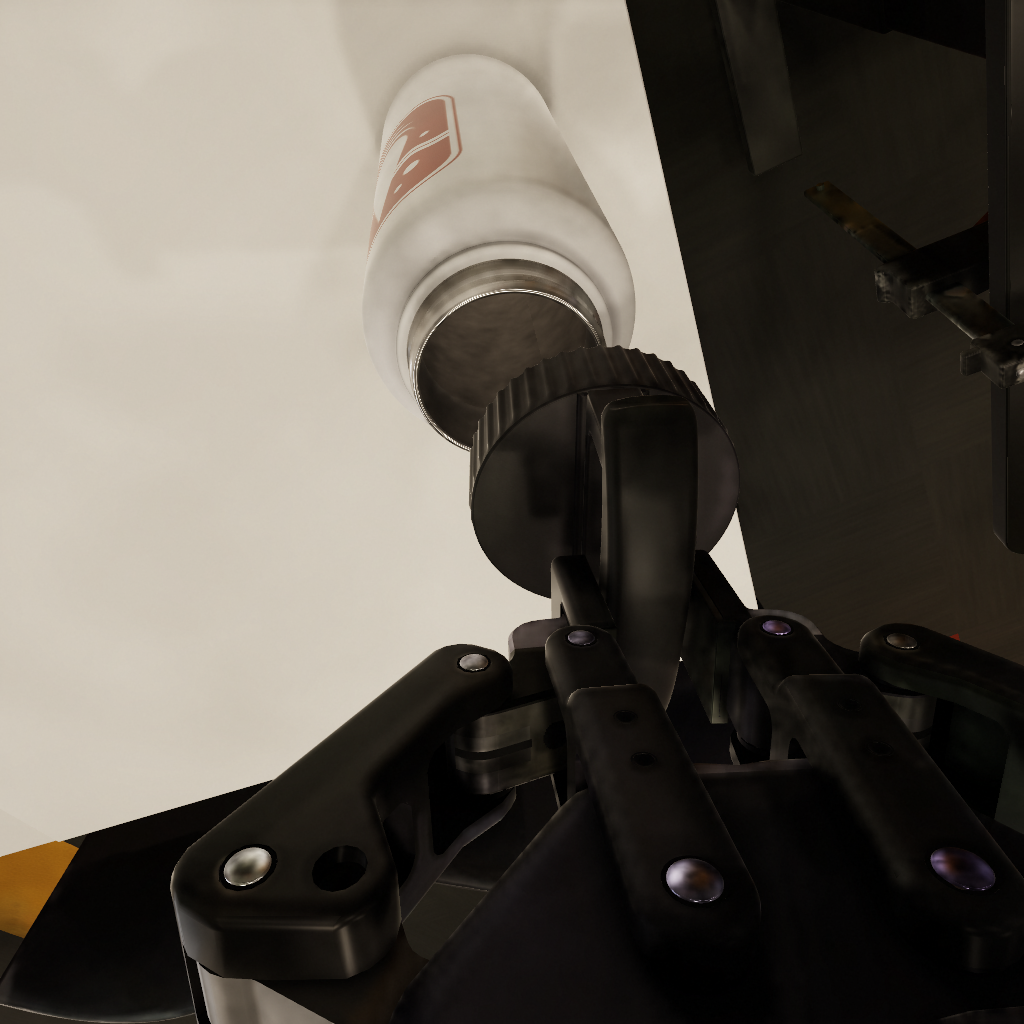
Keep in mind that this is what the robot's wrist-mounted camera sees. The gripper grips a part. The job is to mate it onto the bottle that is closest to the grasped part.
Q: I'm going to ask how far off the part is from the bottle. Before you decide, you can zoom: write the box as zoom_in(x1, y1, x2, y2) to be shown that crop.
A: zoom_in(340, 240, 920, 820)
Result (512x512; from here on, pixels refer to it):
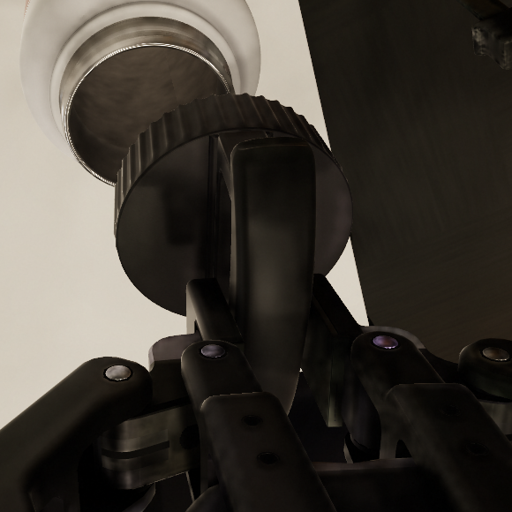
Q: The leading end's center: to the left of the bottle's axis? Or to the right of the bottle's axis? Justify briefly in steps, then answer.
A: Leading end at (222, 192), bottle at (150, 123)
Gap along the axis ≈ 27.6 mm
Pushed straight on, it lands at (209, 144)
Its miss has a component of 52.1 px right
Scale that way ≈ 2.96 px/mm
Offset = 52.1 / 2.96 = 17.6 mm
Answer: right
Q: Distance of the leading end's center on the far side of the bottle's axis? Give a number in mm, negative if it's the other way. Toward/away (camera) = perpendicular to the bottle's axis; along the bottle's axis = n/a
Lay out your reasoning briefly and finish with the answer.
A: Leading end at (222, 192), bottle at (150, 123)
Gap along the axis ≈ 27.6 mm
Pushed straight on, it lands at (209, 144)
Its miss has a component of 34.4 px to the far side
Scale that way ≈ 2.51 px/mm
Offset = 34.4 / 2.51 = 13.7 mm
Answer: 13.7
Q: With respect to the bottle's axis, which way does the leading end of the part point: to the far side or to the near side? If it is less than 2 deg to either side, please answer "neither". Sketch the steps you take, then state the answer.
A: If it were straight, the part would be seen about 38° from end-on
It's seen about 35° from end-on
Its back end leans 38 - 35 = 3° to the near side, so its leading end points to the far side
Answer: far side
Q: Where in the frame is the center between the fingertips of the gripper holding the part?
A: (254, 311)
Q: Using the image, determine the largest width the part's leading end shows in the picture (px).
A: 219 px
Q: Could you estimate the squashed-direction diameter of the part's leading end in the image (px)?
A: 180 px
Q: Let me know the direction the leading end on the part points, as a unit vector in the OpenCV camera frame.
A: [-0.07, -0.60, 0.79]
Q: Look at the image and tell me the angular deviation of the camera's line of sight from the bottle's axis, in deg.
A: 31 deg
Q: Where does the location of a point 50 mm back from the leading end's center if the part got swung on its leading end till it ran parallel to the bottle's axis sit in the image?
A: (256, 309)
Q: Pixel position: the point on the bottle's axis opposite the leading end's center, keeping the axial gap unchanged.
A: (158, 171)
